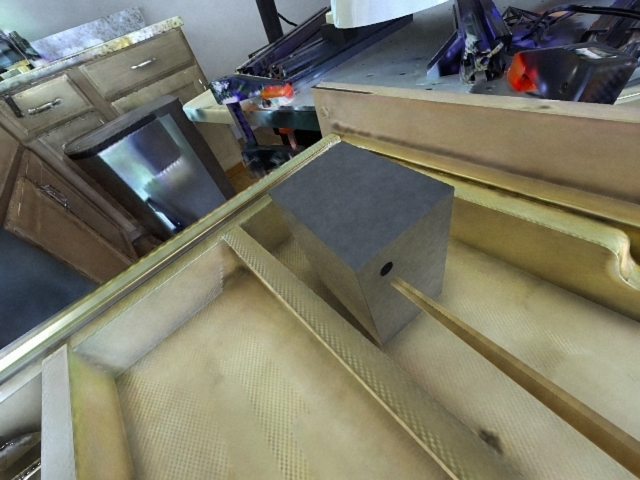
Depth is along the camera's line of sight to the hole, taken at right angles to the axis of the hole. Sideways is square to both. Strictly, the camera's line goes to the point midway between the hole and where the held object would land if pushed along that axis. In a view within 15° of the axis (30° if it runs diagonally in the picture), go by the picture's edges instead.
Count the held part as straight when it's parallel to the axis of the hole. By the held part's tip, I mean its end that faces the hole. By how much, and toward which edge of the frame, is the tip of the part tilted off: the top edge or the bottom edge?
3.0° toward the bottom edge

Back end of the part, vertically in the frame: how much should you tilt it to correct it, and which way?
3.0°, down

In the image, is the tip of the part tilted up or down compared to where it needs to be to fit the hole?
down

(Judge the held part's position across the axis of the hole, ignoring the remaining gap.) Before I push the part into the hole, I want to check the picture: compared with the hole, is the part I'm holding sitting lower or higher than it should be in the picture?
lower

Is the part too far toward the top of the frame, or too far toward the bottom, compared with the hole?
Too far toward the bottom

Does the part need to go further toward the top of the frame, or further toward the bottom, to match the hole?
Further toward the top

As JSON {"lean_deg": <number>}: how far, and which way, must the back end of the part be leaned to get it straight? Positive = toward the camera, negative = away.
{"lean_deg": 2.3}

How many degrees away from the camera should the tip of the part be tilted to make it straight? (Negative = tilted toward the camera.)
2.3°

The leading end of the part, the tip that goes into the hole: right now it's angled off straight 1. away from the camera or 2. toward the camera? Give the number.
2
